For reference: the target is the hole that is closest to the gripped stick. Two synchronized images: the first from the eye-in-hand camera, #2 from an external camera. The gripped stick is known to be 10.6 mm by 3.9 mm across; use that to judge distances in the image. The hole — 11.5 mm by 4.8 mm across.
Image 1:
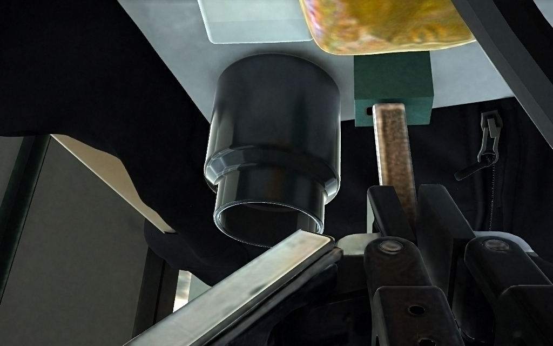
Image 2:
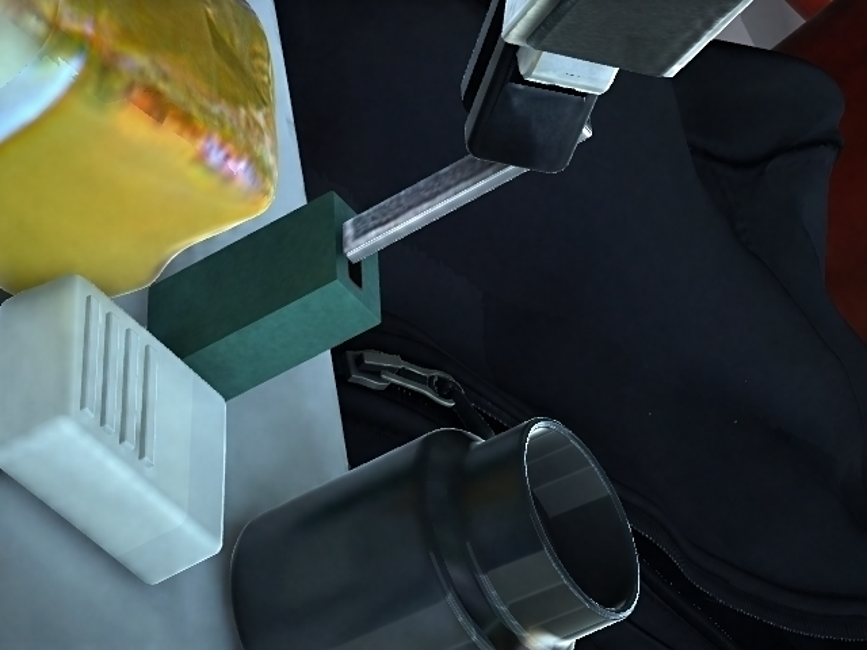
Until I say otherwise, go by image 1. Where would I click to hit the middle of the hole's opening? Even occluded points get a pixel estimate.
(383, 110)

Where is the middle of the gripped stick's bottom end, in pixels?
(387, 105)

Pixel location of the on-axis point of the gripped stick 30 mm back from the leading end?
(396, 183)

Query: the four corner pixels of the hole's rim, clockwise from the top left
(366, 107), (400, 106), (399, 114), (366, 115)

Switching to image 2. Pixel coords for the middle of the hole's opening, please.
(354, 264)

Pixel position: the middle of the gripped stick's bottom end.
(346, 244)

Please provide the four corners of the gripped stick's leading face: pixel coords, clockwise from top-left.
(340, 222), (351, 234), (352, 266), (341, 255)

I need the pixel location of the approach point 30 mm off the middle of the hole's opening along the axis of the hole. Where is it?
(474, 202)

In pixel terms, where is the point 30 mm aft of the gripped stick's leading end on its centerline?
(468, 179)

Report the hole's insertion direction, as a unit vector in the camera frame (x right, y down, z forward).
[-0.83, 0.41, 0.38]

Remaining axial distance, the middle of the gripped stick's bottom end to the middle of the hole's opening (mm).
1 mm

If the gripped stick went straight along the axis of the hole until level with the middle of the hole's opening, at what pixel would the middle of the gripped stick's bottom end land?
(341, 246)

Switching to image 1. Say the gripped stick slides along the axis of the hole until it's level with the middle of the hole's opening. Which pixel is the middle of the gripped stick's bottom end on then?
(387, 102)

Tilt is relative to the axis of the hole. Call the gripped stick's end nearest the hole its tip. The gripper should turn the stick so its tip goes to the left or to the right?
So the tip goes to the right.

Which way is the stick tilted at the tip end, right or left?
Left

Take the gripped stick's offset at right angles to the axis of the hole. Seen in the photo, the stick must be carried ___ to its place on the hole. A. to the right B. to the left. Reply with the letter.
B

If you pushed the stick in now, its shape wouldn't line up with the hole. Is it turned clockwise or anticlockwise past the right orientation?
It's turned clockwise past it.

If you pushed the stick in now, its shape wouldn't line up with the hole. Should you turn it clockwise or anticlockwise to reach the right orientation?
Turn it anticlockwise.

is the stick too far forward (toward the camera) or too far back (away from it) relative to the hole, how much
too far forward, 5 mm

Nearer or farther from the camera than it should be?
nearer

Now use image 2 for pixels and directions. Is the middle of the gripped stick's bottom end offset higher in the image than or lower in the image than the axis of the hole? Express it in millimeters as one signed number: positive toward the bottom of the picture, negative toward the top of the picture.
-4

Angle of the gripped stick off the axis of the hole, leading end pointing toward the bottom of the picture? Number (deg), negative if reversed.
+1
